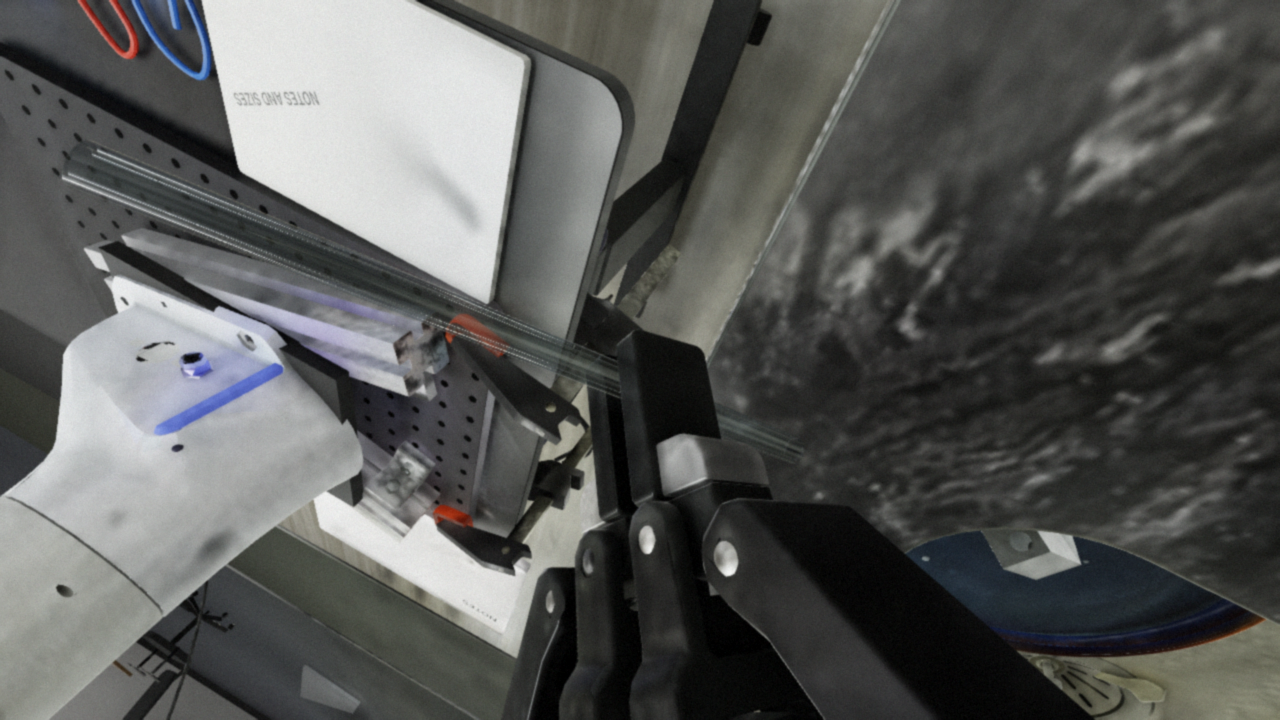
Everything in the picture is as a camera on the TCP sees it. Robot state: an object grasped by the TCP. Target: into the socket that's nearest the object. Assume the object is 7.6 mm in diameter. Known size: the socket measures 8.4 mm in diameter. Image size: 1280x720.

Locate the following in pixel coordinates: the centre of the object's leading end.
[794, 450]
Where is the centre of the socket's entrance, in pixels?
[1020, 541]
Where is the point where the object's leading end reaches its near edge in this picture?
[804, 454]
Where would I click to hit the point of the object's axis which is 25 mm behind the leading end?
[726, 422]
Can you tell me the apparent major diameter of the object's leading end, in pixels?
28
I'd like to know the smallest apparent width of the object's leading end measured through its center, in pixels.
20
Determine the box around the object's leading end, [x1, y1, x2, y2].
[784, 437, 805, 463]
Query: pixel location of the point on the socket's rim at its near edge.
[1031, 545]
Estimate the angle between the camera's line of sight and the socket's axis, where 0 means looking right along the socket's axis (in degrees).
18.2
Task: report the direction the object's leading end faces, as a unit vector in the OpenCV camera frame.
[0.82, 0.35, 0.44]
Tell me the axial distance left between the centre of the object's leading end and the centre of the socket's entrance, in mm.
166.0
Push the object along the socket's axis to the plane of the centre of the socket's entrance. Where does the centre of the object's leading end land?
[1019, 542]
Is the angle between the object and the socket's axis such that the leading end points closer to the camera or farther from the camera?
Closer
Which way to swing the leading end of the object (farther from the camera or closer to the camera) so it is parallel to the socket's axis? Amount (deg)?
6.6 degrees farther
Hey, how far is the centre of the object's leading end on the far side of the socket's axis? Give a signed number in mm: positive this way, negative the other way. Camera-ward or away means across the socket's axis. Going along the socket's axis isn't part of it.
0.2
